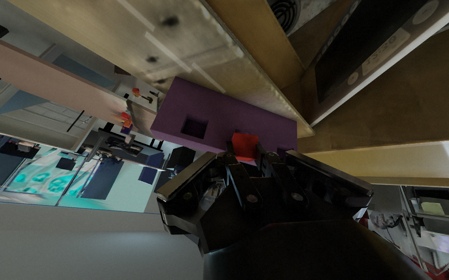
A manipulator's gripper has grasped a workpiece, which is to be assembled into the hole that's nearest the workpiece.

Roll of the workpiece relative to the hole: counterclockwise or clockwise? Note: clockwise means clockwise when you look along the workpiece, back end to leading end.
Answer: Counterclockwise
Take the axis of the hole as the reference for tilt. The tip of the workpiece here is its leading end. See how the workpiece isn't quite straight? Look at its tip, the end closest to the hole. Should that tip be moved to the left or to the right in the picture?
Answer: Left
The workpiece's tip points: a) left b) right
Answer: b
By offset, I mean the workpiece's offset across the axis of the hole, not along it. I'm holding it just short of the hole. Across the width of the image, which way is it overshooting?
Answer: To the left.
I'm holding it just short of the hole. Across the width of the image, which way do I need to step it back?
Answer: To the right.
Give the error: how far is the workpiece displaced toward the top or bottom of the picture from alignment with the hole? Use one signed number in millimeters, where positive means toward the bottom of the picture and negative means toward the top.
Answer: +16 mm
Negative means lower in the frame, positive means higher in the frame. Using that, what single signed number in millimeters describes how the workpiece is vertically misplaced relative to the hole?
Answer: -16 mm
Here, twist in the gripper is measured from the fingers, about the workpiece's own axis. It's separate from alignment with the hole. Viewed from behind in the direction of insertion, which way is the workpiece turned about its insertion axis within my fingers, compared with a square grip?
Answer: Clockwise
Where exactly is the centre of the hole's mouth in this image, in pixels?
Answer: (243, 141)
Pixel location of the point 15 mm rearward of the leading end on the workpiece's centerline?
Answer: (243, 147)
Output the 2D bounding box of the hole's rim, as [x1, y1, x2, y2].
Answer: [231, 128, 254, 153]
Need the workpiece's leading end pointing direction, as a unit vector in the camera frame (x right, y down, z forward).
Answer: [-0.06, 0.26, 0.96]
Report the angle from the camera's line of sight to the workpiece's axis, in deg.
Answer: 15
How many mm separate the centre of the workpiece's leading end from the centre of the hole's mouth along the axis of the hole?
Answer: Unclear from this far: probably 0 to 15 mm. A closer look would help.
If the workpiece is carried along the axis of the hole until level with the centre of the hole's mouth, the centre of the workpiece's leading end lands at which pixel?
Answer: (239, 151)
